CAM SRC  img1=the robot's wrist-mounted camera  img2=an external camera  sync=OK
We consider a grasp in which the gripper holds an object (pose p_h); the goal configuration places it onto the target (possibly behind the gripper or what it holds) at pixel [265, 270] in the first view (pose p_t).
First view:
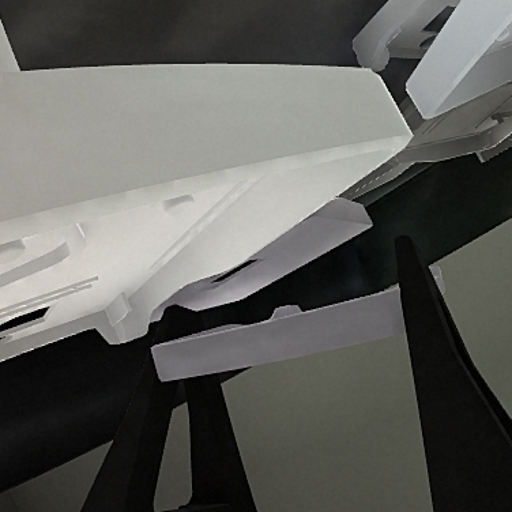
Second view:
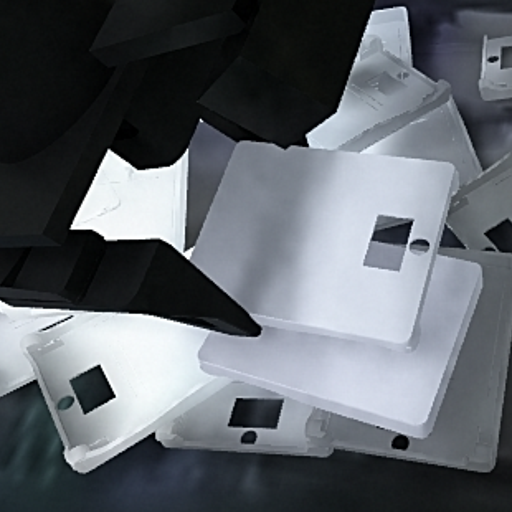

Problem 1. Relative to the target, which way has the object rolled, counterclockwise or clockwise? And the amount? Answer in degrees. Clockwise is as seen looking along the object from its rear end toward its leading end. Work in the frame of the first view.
3° counterclockwise

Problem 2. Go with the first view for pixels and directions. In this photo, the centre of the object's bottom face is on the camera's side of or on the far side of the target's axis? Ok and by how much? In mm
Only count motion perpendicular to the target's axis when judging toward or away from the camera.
14.3 mm to the camera's side

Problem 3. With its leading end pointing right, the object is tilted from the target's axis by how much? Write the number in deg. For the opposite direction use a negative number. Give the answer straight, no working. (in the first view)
13

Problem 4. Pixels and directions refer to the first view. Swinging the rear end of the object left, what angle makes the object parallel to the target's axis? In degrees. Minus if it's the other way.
-13

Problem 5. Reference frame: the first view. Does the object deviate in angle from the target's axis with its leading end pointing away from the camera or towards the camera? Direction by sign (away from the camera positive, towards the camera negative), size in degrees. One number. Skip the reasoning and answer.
-3

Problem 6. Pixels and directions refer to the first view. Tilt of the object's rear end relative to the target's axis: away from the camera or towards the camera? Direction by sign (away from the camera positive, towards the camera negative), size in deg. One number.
3
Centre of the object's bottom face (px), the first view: (318, 300)
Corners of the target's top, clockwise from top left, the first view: (114, 331), (313, 214), (375, 224), (240, 300)
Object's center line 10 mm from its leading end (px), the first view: (326, 331)
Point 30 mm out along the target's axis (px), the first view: (307, 350)
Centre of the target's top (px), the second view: (340, 310)
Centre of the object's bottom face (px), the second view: (322, 243)
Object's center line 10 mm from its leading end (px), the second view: (314, 231)
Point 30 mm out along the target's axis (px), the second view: (325, 259)
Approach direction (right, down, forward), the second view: [0.15, 0.66, 0.74]
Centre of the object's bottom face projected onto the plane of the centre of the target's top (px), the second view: (331, 273)
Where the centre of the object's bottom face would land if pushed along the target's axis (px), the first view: (292, 250)

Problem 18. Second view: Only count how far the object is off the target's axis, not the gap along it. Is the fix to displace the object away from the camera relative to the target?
No

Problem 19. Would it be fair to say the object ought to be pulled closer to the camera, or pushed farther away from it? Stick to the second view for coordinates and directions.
pulled
